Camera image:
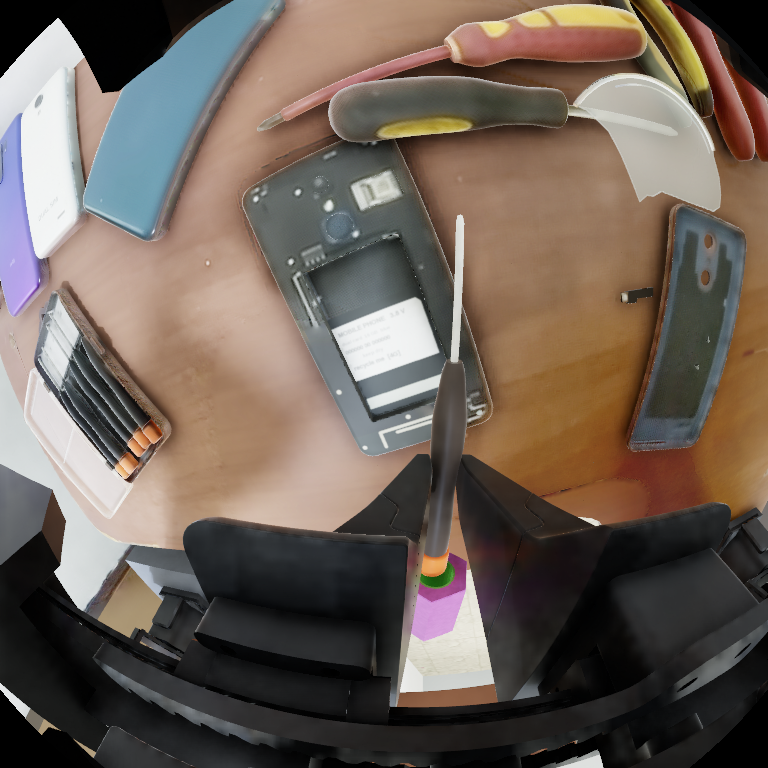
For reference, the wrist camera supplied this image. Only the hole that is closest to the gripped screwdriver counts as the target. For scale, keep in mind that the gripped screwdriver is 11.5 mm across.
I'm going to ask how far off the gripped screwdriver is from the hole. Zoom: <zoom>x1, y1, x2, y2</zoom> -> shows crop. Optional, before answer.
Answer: <zoom>390, 500, 500, 610</zoom>
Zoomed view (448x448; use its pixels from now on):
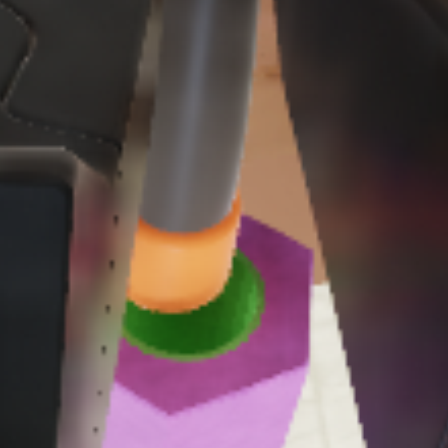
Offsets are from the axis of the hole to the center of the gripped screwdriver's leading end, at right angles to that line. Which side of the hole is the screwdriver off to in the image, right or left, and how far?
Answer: Left, 2 mm
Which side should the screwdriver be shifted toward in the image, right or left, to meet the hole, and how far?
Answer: Right, 2 mm
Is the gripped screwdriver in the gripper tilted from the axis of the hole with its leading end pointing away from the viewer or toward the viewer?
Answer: Toward
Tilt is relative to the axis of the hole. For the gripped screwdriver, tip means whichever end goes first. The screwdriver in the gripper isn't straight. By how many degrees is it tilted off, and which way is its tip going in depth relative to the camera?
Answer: 2°, tip toward the camera
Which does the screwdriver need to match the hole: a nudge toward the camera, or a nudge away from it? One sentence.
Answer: It needs a nudge toward the camera.
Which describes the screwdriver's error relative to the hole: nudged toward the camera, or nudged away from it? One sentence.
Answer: It's nudged away from the camera.
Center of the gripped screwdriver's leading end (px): [168, 272]
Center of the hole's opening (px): [184, 295]
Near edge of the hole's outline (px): [175, 354]
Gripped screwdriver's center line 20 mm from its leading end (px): [188, 140]
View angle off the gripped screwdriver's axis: 37 deg
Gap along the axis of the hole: 0 mm
